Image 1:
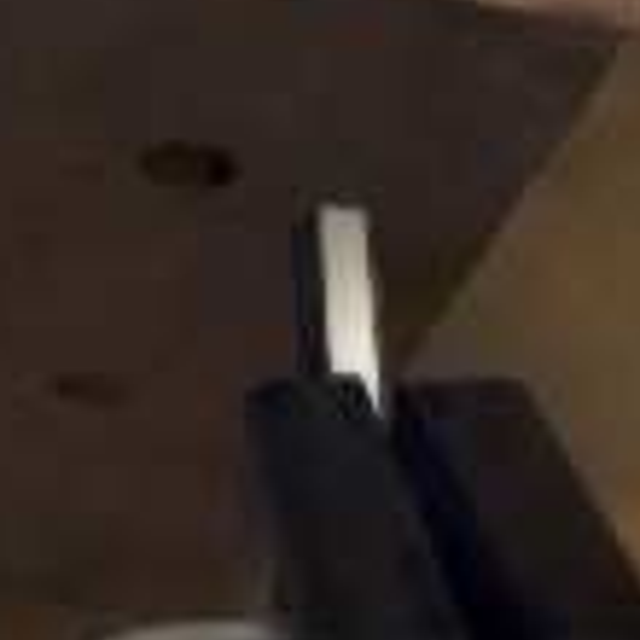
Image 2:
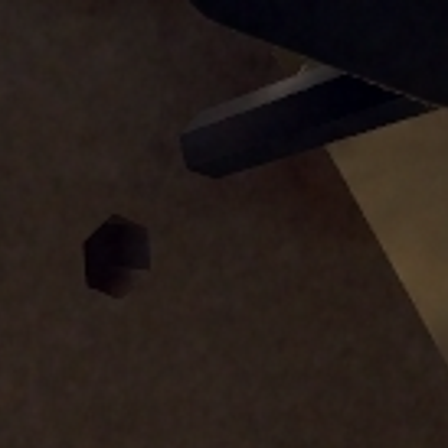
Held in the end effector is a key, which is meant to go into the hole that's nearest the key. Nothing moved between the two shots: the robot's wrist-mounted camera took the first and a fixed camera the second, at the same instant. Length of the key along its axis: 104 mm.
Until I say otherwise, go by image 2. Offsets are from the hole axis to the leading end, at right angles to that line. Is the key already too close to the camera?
No

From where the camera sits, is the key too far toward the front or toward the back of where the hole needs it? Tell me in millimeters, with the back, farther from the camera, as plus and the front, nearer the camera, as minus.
+3 mm

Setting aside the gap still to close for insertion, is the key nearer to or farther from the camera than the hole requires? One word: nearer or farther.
farther

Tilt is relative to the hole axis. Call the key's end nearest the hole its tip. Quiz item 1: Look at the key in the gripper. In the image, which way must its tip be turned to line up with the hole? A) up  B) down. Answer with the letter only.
A

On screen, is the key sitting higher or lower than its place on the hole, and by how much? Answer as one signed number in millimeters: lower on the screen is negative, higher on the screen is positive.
+9 mm

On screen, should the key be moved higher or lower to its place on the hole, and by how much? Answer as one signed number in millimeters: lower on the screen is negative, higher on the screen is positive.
-9 mm

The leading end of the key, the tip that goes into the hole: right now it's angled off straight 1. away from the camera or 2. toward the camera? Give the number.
1
